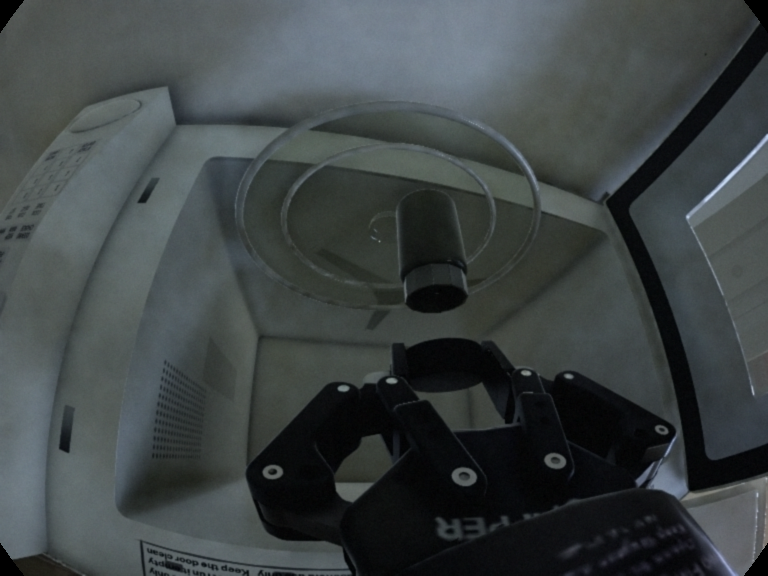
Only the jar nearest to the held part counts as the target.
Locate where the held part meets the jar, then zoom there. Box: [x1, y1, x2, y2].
[360, 240, 540, 420]
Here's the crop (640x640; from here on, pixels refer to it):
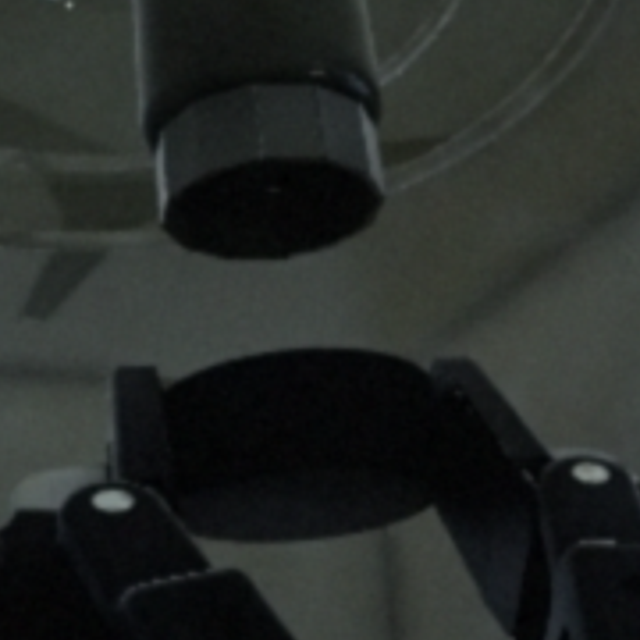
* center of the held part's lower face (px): (294, 400)
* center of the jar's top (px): (273, 213)
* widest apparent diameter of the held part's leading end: 285 px
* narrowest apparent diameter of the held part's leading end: 101 px
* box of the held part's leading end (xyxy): [151, 342, 436, 445]
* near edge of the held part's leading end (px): (289, 343)
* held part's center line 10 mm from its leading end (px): (299, 463)
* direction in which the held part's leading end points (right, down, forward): [0.00, -0.84, 0.54]
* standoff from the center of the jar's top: 32.8 mm
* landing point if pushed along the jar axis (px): (274, 205)
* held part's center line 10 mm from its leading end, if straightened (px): (299, 464)

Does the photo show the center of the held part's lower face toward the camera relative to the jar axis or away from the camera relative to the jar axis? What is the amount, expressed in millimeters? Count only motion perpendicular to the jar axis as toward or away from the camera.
2.7 mm toward

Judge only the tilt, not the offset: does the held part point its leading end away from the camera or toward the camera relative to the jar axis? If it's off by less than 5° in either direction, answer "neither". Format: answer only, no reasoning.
neither

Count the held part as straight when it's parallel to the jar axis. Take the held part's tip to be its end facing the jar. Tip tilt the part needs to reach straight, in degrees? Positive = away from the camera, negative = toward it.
-3°
